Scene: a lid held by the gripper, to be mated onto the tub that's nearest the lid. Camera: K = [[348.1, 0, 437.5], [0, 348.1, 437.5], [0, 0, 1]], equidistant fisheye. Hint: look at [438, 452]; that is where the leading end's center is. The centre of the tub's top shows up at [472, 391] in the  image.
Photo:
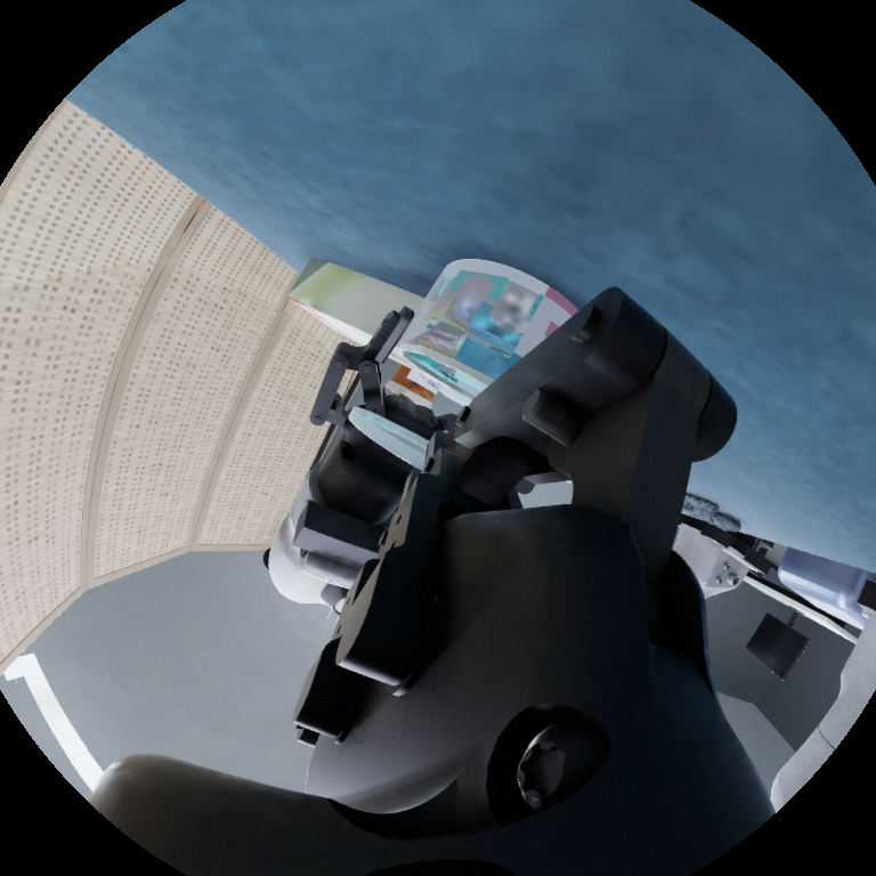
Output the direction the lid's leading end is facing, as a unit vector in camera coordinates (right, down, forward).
[0.48, -0.87, -0.04]
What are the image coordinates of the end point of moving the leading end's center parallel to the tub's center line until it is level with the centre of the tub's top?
[472, 390]
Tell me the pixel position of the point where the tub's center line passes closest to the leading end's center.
[440, 452]
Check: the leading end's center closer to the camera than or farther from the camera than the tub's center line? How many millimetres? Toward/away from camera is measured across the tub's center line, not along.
Hard to tell from this view: probably between 14.0 mm closer and 9.0 mm farther. A closer look or another angle would help.
